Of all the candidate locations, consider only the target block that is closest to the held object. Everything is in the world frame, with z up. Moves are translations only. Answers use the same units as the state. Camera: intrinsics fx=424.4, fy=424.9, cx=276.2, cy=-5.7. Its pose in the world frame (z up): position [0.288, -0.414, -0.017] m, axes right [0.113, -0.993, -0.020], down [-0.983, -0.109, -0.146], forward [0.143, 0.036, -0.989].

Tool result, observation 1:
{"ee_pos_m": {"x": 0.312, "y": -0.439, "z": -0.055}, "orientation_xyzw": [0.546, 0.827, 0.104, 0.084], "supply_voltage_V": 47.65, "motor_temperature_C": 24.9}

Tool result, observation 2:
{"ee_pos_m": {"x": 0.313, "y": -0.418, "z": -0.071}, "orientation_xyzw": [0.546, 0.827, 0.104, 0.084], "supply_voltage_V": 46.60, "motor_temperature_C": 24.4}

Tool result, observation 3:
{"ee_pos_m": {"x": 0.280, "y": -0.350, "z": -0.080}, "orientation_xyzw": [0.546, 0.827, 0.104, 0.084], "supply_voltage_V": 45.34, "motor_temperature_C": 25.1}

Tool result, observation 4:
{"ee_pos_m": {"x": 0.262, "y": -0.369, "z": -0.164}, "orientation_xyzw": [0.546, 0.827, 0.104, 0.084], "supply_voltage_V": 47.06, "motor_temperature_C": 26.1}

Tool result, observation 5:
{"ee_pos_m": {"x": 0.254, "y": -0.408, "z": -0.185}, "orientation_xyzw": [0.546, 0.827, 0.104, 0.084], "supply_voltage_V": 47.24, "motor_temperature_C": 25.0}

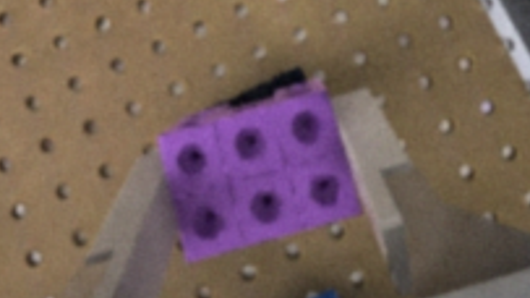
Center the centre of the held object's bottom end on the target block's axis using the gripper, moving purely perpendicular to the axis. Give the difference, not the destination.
{"x": 0.003, "y": 0.002, "z": 0.000}
